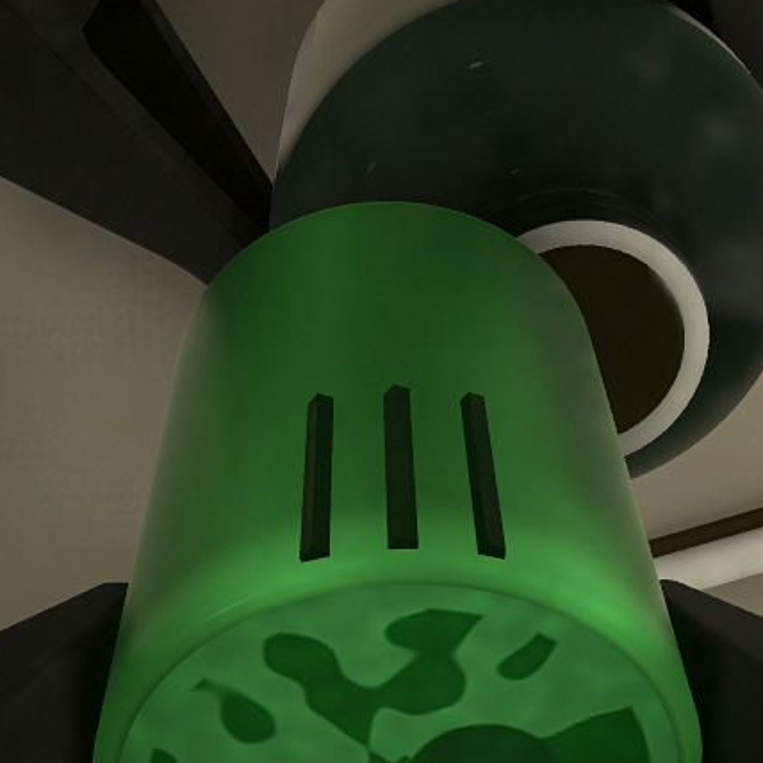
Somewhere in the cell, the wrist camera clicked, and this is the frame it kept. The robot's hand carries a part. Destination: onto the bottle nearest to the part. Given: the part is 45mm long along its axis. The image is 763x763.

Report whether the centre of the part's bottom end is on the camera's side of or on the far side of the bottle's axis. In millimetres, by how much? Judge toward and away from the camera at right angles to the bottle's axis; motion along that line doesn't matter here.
Camera's side, 4.2 mm

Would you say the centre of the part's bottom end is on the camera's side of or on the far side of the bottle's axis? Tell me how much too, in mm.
Camera's side, 4.2 mm

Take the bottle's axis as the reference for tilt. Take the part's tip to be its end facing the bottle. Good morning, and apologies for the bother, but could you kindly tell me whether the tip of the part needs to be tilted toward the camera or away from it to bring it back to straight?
Away

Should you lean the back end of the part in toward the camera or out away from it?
toward

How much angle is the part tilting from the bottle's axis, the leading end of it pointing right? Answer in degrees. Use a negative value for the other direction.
+2

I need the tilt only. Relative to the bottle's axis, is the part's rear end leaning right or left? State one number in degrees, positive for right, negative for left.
-2

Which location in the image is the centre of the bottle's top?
(578, 352)

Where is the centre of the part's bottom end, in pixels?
(387, 388)

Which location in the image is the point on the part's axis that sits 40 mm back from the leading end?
(399, 733)

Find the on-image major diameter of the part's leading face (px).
417 px

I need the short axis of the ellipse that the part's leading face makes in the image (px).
349 px

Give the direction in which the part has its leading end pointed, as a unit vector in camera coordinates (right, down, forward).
[-0.06, -0.51, 0.86]

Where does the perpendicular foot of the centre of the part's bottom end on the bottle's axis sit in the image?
(591, 384)

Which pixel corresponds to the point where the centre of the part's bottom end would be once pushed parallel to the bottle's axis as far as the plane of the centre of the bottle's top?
(384, 355)

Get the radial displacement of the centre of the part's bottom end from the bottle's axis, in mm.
18.2 mm
